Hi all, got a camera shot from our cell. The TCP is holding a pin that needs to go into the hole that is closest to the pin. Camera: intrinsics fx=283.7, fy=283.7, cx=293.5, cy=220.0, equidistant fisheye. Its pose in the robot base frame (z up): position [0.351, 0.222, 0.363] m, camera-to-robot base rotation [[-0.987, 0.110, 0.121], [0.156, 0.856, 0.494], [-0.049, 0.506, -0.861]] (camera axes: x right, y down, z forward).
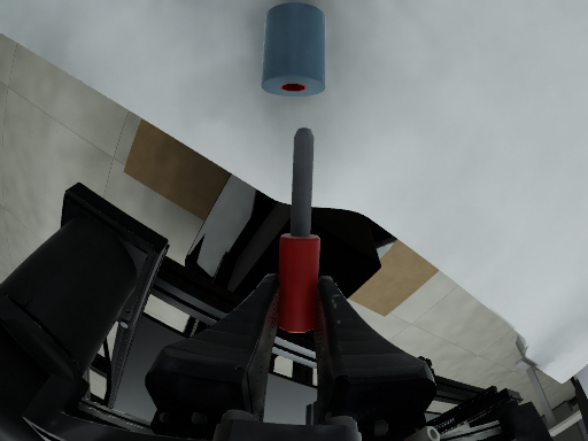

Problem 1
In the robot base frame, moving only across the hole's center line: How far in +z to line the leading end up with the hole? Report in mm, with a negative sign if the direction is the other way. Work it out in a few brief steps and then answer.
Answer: Move right ≈ -4.8 mm, along [-0.98, 0.18, -0.03]
Move away from the camera ≈ -6.1 mm, along [0.09, 0.38, -0.92]
z: -4.8 × -0.03 + -6.1 × -0.92 = 5.8 mm
Answer: 5.8
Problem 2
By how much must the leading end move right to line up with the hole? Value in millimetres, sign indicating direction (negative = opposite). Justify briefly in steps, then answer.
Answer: Leading end at (304, 128), hole at (293, 87)
Gap along the axis ≈ 15.6 mm
Pushed straight in, it lands at (305, 92)
Its miss has a component of 12.0 px right
Scale that way ≈ 2.5 px/mm
Offset = 12.0 / 2.5 = 4.8 mm
Answer: -4.8
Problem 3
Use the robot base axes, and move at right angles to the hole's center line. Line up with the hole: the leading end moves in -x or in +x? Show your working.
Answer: Move right ≈ -4.8 mm, along [-0.98, 0.18, -0.03]
Move away from the camera ≈ -6.1 mm, along [0.09, 0.38, -0.92]
x: -4.8 × -0.98 + -6.1 × 0.09 = 4.2 mm
Answer: +x
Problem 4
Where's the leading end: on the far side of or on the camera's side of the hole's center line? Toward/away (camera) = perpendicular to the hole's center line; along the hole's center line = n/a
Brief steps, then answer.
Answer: Leading end at (304, 128), hole at (293, 87)
Gap along the axis ≈ 15.6 mm
Pushed straight in, it lands at (305, 92)
Its miss has a component of 4.7 px away from the camera
Scale that way ≈ 0.77 px/mm
Offset = 4.7 / 0.77 = 6.1 mm
Answer: far side
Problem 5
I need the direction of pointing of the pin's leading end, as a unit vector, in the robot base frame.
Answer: [-0.16, -0.89, -0.43]
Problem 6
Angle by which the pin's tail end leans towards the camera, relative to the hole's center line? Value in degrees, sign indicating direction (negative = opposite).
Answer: 3
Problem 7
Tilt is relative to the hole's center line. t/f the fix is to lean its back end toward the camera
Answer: false
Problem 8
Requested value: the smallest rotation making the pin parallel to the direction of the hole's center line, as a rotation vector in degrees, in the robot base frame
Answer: [-3, 0, 1]
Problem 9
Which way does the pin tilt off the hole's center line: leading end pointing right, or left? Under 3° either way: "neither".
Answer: neither
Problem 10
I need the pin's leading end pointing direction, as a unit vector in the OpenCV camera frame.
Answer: [0.04, -1.00, -0.09]
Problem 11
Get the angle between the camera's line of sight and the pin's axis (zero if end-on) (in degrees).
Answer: 76
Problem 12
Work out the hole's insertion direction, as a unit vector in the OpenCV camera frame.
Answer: [0.03, -0.99, -0.13]
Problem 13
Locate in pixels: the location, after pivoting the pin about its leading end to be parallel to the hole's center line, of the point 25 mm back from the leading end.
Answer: (302, 190)
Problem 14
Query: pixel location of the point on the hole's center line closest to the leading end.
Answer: (292, 125)
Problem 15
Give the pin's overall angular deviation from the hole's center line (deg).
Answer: 3
